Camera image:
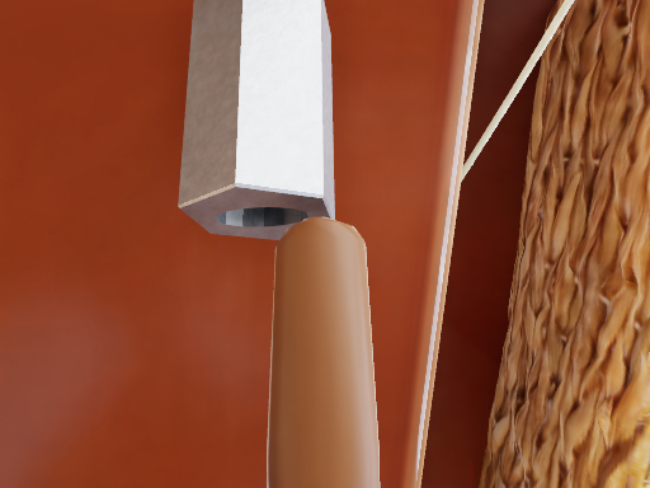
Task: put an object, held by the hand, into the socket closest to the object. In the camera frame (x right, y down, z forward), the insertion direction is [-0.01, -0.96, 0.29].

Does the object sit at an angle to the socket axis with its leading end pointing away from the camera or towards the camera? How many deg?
0°
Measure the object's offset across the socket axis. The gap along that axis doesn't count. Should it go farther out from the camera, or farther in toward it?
Farther out from the camera, 7.7 mm.
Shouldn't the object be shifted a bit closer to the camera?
No
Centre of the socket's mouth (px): (261, 217)
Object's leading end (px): (319, 226)
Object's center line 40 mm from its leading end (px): (321, 460)
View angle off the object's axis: 71°
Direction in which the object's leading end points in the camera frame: [-0.01, -0.96, 0.29]
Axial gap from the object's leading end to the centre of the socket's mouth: 4.3 mm
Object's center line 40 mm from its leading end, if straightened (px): (322, 460)
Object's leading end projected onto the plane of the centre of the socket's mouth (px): (319, 204)
